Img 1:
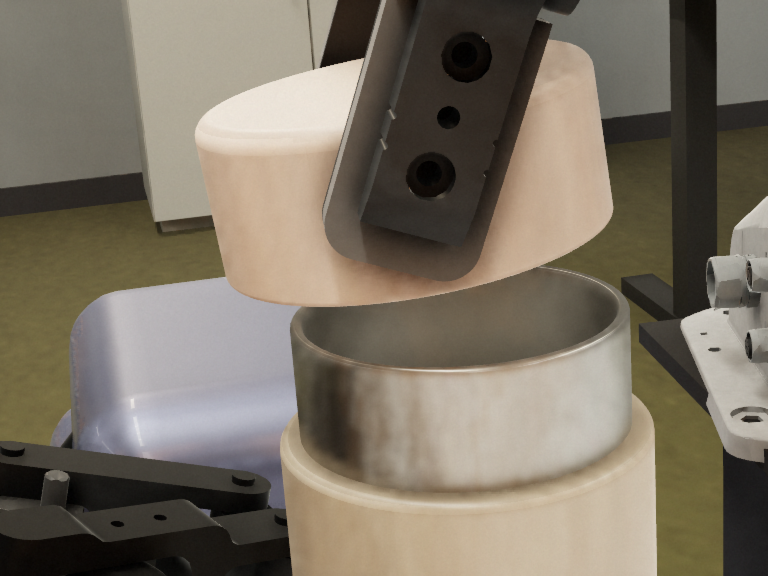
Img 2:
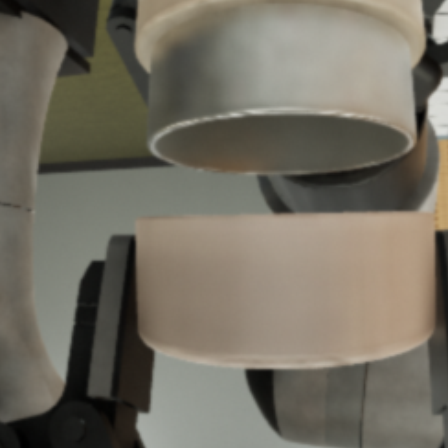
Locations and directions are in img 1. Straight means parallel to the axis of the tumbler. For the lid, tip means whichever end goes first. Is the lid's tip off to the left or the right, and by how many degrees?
The right, 6°

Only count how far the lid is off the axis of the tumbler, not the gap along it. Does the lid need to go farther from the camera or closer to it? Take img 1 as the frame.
Farther from the camera, by 0.6 mm.

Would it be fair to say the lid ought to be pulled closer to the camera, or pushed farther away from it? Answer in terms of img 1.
pushed

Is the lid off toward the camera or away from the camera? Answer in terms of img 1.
toward the camera

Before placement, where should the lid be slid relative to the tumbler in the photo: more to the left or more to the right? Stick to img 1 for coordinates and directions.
It should be slid more to the right.
